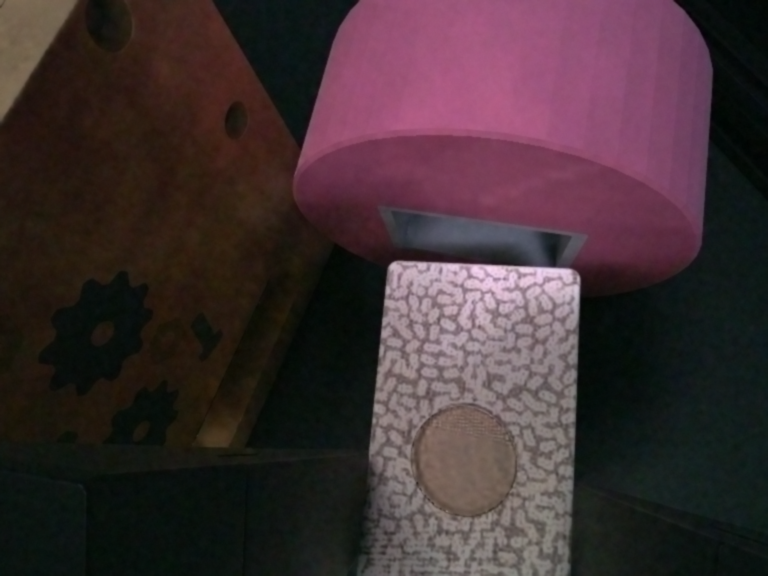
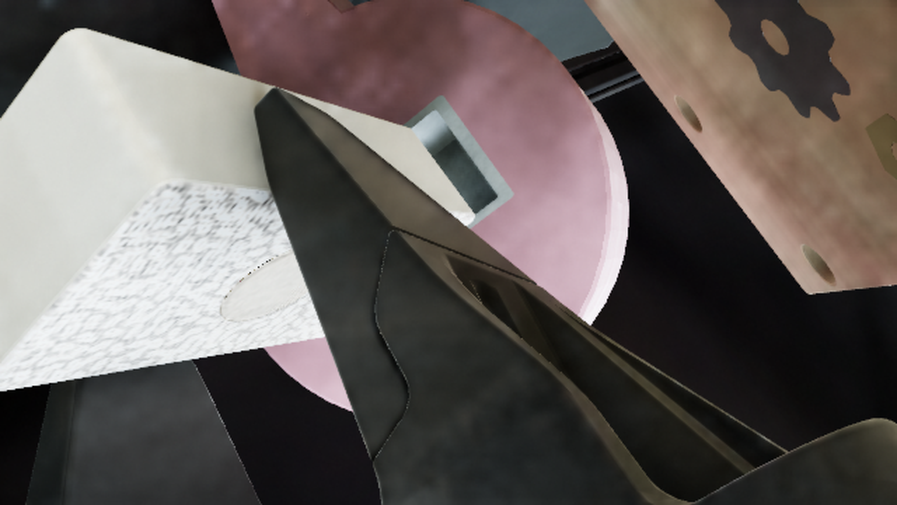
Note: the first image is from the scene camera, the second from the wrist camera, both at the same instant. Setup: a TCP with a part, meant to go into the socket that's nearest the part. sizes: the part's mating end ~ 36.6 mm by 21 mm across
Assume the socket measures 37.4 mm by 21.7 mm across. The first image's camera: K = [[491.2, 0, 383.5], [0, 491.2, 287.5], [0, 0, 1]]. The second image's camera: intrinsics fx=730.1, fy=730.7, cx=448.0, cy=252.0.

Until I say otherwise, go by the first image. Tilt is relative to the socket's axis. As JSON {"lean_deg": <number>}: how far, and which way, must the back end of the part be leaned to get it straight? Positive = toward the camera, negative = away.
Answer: {"lean_deg": 5}

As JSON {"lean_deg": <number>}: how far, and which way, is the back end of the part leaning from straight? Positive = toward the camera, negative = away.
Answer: {"lean_deg": -5}

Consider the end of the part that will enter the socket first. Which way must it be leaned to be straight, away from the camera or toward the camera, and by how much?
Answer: Away from the camera, 5°

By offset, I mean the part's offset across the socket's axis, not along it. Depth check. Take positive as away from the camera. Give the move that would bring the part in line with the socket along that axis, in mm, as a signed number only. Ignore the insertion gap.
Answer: +4.7

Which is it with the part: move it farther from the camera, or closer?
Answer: Move it farther from the camera, 4.7 mm.

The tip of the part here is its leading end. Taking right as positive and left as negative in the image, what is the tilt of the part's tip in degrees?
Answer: -6°

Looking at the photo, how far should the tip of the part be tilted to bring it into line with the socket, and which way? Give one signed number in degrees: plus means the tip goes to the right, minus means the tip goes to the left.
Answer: 6°

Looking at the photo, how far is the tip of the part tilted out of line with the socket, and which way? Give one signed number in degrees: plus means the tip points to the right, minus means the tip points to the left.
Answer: -6°

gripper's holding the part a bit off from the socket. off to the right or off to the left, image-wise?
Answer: to the right
